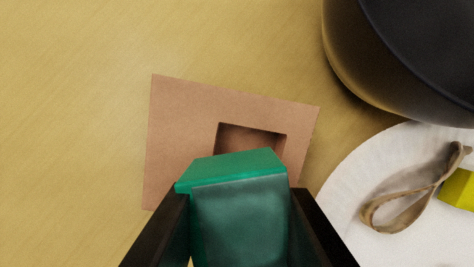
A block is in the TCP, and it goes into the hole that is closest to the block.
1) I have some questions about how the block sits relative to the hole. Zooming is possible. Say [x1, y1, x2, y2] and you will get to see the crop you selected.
[130, 57, 340, 267]
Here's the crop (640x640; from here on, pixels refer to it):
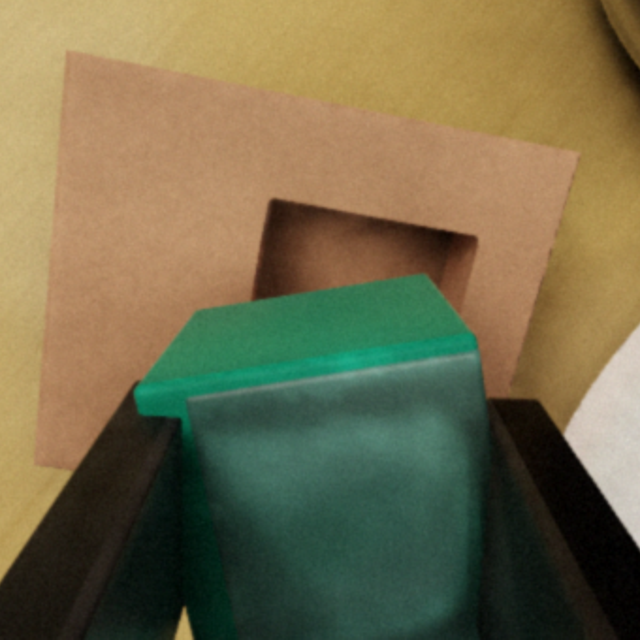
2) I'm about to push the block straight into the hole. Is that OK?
Not yet. Swing the block's tail end 4.1° away from the camera, pivoting on its leading end. Twist it 20.3° clockwise, as seen from its tail end. Shift the block 0.52 cm right and 0.50 cm toward the camera. Then slide it straight in.
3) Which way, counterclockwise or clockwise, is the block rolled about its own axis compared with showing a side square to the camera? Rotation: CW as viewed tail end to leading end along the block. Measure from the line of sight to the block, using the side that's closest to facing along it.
Counterclockwise
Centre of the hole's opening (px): (353, 320)
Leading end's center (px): (330, 404)
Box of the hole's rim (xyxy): [233, 196, 481, 430]
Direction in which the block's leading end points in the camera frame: [0.00, -0.16, 0.99]
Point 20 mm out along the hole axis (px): (363, 376)
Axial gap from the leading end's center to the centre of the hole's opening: 1.82 cm
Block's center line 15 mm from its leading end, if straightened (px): (333, 473)
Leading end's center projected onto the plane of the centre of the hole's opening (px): (327, 349)
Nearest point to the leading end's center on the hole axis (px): (362, 369)
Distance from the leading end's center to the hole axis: 0.72 cm
